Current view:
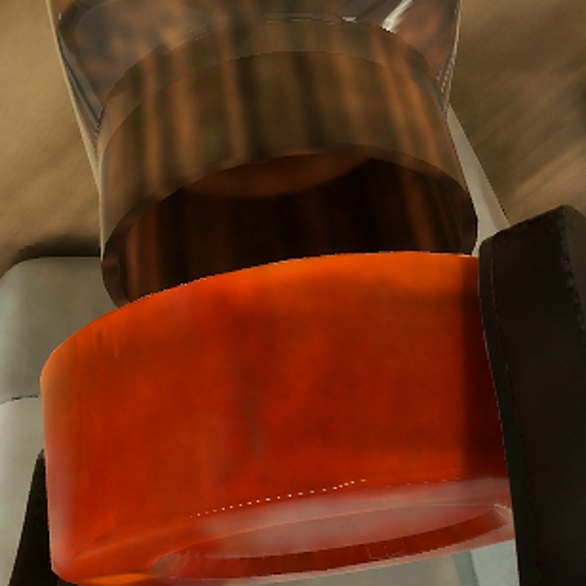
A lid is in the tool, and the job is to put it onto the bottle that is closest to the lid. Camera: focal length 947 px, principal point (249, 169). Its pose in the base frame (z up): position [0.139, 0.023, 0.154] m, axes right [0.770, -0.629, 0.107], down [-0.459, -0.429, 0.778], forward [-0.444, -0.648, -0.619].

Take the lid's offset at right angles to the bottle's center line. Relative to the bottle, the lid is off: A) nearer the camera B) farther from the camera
A

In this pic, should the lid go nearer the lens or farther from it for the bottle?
Farther

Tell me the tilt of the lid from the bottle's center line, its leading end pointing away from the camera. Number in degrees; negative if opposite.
-9

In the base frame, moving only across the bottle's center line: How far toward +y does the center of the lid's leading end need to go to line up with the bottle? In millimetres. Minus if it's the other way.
-4.4

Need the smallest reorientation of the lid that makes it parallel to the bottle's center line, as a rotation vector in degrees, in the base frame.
[-7, 5, 0]

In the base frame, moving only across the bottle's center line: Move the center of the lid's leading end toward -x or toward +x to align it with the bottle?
-x

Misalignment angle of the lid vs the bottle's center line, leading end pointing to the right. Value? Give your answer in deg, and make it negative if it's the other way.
0

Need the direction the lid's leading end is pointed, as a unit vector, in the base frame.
[0.08, 0.13, -0.99]

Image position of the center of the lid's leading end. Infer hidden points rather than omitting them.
(303, 360)

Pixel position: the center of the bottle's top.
(290, 263)

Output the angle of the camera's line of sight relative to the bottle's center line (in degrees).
58

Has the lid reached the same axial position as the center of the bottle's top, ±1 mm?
no

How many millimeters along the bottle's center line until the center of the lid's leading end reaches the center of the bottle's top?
13.2 mm

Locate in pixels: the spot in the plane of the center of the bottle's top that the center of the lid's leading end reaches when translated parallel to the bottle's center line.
(284, 235)

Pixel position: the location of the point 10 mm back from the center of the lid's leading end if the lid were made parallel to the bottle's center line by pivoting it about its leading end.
(321, 473)
